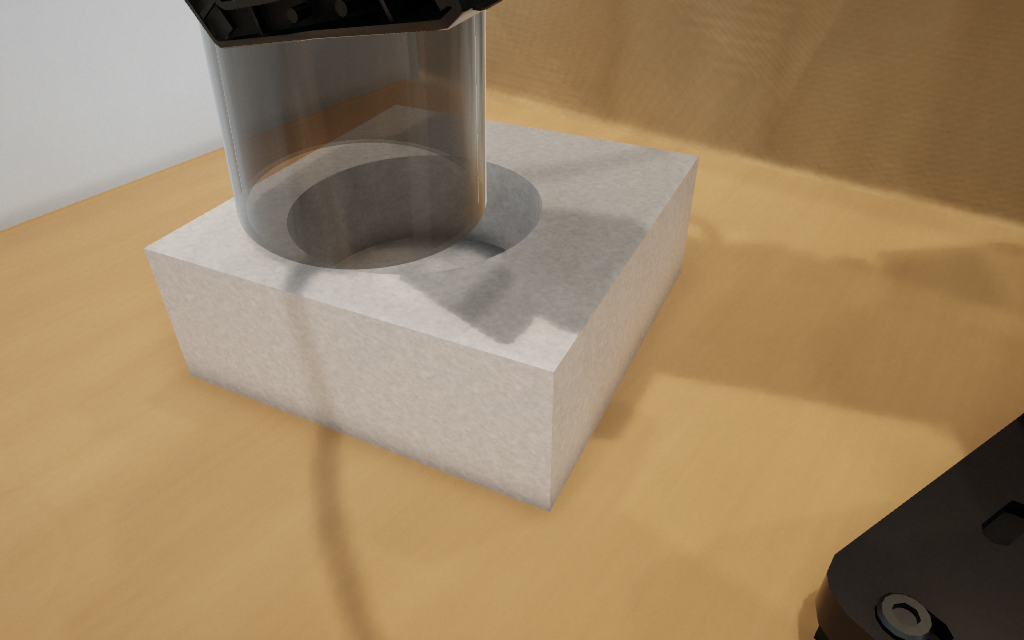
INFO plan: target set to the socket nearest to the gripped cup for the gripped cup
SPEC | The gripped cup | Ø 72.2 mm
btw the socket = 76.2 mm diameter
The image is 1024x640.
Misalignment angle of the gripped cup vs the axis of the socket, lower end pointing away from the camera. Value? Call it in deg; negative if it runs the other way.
+5.5
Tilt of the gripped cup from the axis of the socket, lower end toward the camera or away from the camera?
Away
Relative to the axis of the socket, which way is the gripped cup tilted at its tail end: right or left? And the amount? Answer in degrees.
Right, 2.6 deg
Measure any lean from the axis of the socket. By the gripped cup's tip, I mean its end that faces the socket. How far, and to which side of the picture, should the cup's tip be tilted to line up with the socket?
2.6° to the right
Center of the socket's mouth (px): (416, 206)
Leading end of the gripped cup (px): (365, 196)
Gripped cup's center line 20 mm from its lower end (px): (358, 134)
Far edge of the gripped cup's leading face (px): (361, 139)
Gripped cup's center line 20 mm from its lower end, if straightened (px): (355, 131)
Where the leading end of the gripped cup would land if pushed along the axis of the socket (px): (367, 209)
